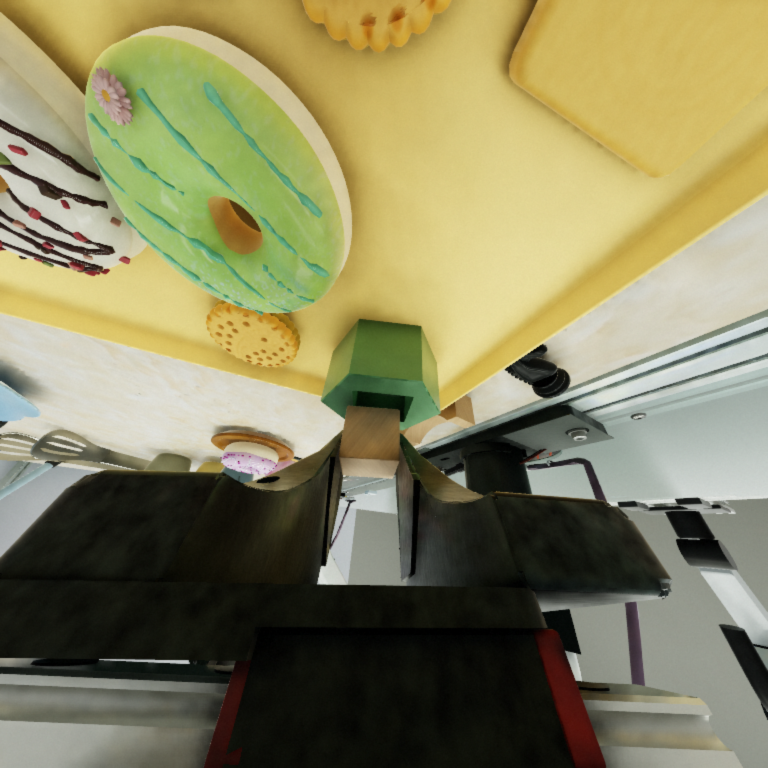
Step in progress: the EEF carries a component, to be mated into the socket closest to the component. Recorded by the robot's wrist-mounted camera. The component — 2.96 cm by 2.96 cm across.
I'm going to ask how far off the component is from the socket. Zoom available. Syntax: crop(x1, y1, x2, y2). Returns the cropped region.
crop(320, 360, 450, 490)
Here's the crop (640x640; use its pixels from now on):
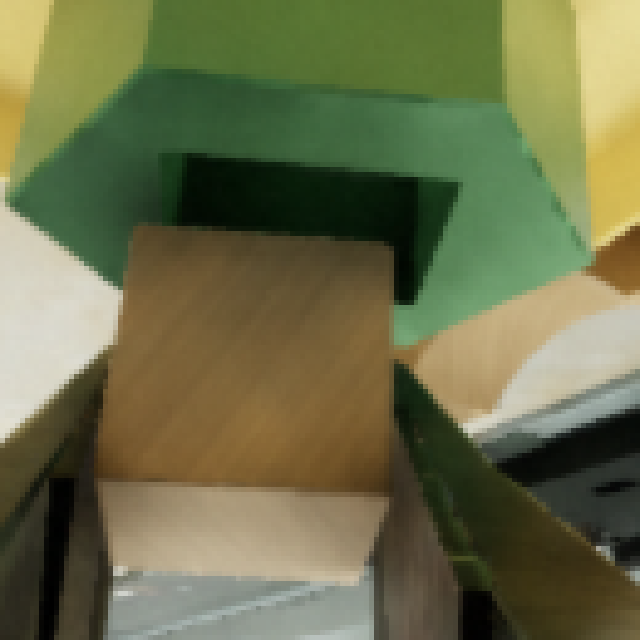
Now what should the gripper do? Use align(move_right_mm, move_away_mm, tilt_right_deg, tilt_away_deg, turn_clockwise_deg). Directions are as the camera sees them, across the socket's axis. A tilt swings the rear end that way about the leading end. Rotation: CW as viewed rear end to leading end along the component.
align(4.3, -11.2, -1, 5, 1)
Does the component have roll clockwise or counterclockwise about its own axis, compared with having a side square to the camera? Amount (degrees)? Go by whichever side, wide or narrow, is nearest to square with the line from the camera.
0°
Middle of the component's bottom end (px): (258, 294)
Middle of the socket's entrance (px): (300, 236)
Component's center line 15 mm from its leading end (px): (249, 409)
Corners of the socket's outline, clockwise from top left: (159, 149), (463, 181), (414, 306), (165, 281)
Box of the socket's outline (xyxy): [159, 149, 463, 306]
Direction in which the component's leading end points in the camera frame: [0.04, -0.78, 0.62]
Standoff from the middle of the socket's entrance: 2.7 mm
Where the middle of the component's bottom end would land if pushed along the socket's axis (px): (260, 274)
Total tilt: 5°
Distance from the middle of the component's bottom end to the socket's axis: 12.0 mm
